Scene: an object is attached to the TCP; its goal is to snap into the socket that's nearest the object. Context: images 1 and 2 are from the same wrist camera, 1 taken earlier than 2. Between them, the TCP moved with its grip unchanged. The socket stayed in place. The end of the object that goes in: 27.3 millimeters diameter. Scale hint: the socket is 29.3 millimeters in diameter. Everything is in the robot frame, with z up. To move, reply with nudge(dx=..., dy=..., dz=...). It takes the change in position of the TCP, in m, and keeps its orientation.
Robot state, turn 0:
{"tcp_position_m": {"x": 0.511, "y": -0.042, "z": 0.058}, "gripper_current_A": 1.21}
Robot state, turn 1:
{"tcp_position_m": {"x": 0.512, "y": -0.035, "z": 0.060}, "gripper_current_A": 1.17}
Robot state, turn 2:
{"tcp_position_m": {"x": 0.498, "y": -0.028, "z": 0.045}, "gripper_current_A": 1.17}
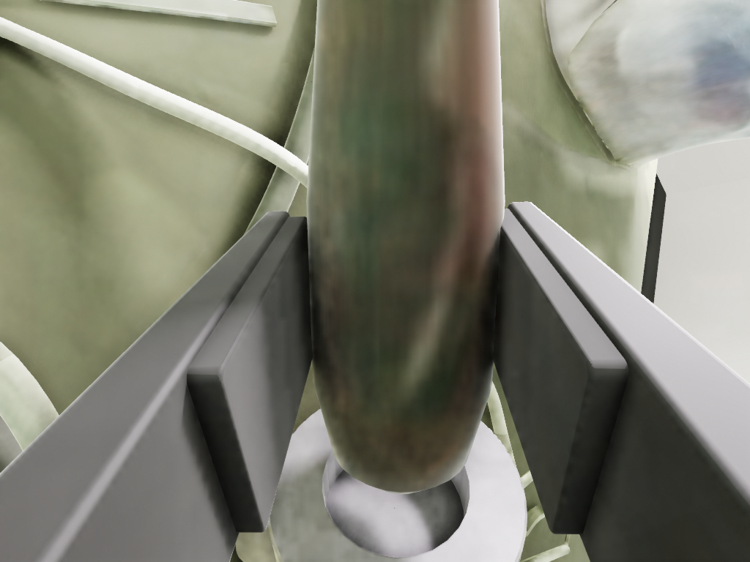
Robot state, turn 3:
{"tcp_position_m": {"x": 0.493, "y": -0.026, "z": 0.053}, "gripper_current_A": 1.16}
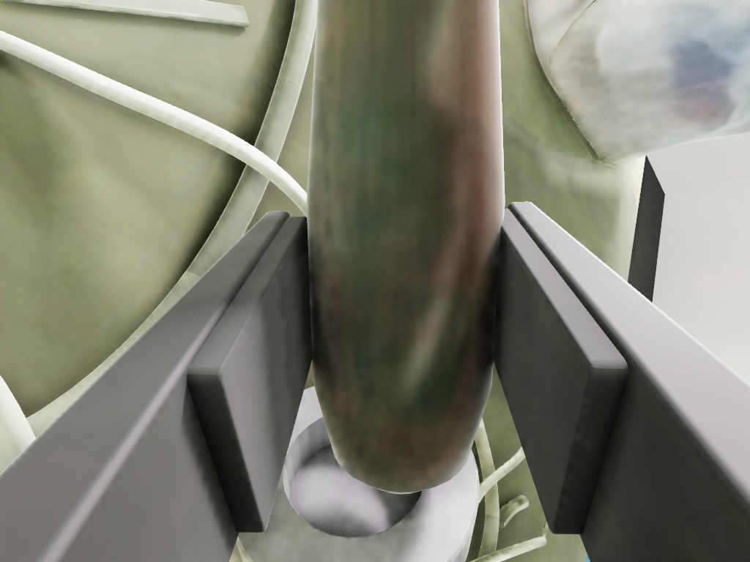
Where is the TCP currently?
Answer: {"x": 0.493, "y": -0.026, "z": 0.053}

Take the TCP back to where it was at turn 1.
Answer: nudge(dx=0.019, dy=-0.009, dz=0.007)
